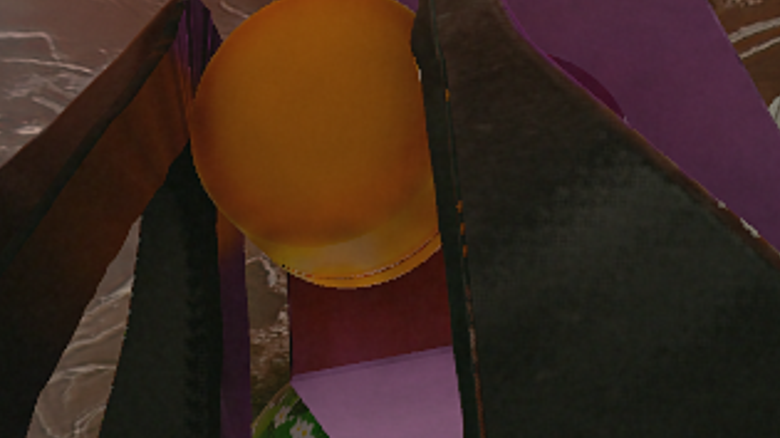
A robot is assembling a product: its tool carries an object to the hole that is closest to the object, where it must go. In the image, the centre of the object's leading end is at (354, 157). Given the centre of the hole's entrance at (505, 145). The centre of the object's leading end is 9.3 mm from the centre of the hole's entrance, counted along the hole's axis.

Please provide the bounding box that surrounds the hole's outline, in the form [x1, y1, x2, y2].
[386, 49, 632, 263]
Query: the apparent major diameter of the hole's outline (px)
246
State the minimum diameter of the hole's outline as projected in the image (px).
212
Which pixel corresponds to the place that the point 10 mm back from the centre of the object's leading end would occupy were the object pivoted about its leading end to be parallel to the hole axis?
(335, 109)
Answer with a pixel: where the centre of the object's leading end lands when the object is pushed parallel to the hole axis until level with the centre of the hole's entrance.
(370, 196)
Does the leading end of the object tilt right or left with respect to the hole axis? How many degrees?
4.0° right
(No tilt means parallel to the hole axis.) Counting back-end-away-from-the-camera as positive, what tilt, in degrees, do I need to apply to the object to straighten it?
10.2 degrees
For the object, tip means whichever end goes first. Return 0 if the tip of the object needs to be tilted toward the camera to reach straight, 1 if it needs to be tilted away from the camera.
0
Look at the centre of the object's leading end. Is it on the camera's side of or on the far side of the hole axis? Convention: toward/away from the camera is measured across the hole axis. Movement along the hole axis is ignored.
Camera's side
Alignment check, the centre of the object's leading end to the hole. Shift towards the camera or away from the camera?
Away
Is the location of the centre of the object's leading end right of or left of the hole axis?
Left
